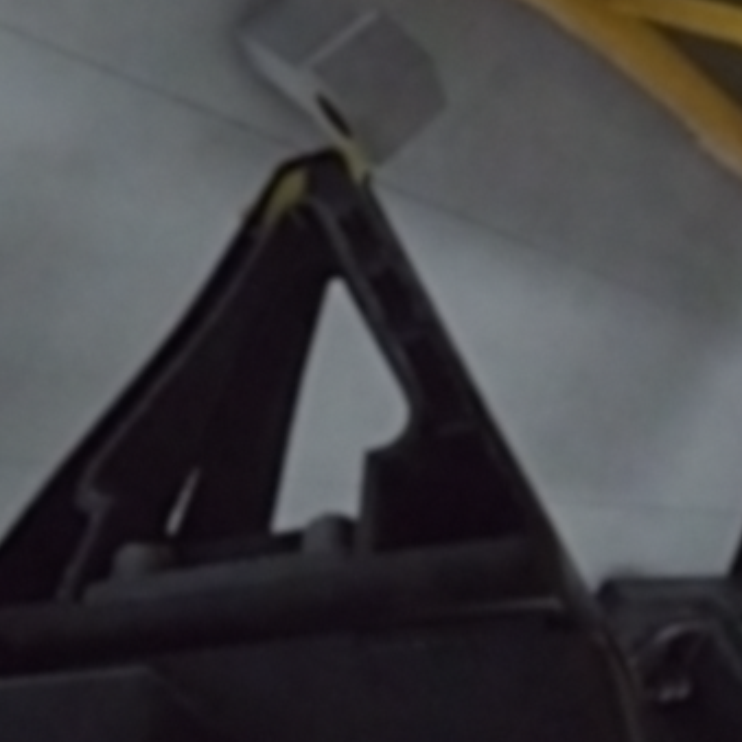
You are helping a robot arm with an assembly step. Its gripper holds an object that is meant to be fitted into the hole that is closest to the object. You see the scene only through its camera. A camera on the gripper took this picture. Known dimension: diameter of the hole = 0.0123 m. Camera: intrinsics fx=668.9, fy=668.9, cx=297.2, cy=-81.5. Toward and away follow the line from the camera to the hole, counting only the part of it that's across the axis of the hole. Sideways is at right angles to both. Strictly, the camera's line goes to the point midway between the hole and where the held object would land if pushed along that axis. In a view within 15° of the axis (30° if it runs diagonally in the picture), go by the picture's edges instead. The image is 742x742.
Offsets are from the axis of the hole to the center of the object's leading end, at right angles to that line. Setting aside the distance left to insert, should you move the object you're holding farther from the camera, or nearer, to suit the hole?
Farther
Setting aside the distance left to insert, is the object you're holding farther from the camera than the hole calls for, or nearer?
Nearer
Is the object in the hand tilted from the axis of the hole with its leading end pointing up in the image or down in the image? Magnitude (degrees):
0°
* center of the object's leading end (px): (355, 154)
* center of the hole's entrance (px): (333, 116)
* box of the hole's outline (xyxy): [314, 92, 353, 141]
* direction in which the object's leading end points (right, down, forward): [0.77, -0.54, 0.34]
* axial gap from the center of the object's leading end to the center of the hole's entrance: 2 mm
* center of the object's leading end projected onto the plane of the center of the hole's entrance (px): (363, 146)
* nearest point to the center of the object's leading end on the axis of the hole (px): (325, 123)
